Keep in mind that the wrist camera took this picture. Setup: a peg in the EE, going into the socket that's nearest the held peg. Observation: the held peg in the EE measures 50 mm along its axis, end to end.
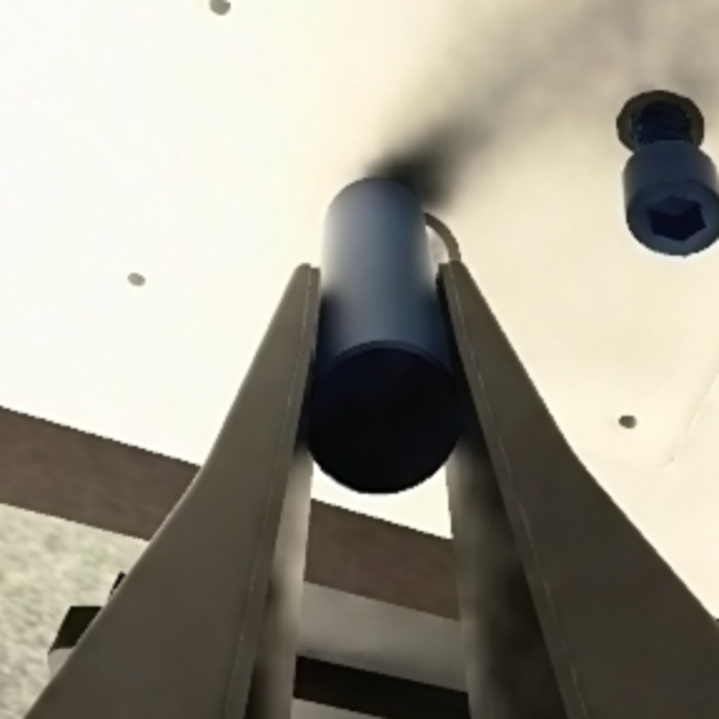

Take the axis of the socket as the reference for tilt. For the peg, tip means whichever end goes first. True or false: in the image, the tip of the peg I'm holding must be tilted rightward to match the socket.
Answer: True

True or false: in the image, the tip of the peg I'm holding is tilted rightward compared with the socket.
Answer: False
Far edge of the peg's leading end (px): (364,275)
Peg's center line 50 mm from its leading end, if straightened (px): (278,565)
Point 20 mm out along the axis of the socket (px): (373,357)
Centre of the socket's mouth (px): (397,255)
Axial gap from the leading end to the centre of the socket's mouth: 5.0 mm

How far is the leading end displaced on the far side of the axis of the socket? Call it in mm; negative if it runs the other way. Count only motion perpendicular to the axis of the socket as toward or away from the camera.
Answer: -9.6

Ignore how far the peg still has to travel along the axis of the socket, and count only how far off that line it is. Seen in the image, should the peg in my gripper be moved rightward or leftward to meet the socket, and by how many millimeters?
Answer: Rightward, 4.8 mm
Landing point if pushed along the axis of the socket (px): (380,204)

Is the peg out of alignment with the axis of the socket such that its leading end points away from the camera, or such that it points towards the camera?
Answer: Away
